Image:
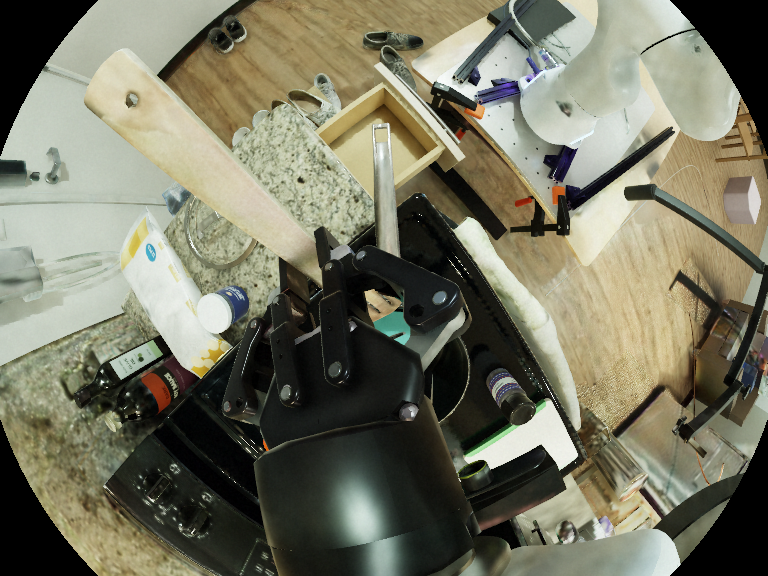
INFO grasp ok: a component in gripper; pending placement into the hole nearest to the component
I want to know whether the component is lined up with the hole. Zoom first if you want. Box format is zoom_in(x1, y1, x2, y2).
zoom_in(260, 200, 510, 450)
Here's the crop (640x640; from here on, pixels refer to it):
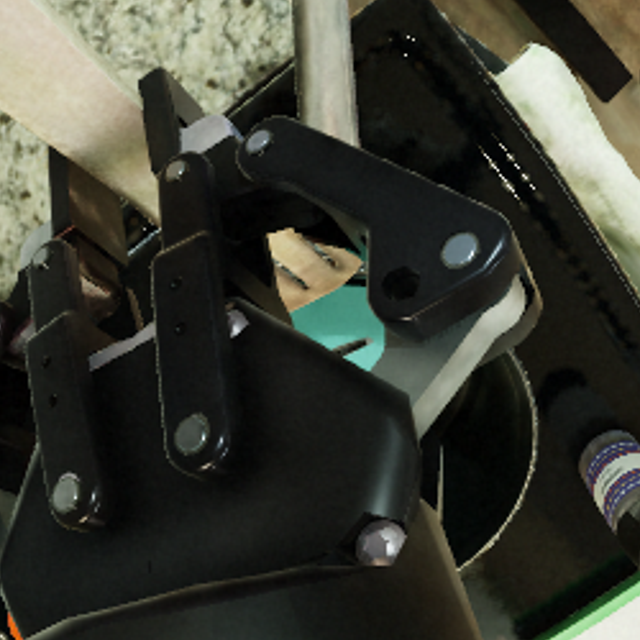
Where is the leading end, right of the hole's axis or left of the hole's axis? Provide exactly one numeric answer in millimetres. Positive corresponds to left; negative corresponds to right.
-12.8
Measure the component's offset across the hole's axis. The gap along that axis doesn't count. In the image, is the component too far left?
No
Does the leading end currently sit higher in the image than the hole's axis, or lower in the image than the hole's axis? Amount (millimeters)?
22.8 mm higher
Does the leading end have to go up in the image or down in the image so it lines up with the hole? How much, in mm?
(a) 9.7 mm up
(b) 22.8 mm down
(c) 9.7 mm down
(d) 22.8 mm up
b
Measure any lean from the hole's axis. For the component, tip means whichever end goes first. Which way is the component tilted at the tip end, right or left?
Right
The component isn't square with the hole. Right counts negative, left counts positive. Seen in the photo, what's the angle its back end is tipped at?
13°
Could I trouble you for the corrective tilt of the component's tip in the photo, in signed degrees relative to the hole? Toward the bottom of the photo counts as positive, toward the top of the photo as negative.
-10°
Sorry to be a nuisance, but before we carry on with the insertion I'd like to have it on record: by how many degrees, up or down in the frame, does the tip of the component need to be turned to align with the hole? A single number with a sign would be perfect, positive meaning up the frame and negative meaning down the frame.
+10°
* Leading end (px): x=317, y=296
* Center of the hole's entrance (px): x=318, y=361
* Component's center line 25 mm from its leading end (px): x=291, y=276
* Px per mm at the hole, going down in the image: 2.0
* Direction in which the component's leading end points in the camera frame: [0.37, 0.38, 0.85]
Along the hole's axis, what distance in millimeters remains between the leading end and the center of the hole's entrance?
Hard to tell from nearly end-on: probably 54 to 92 mm. A look from the side would help.
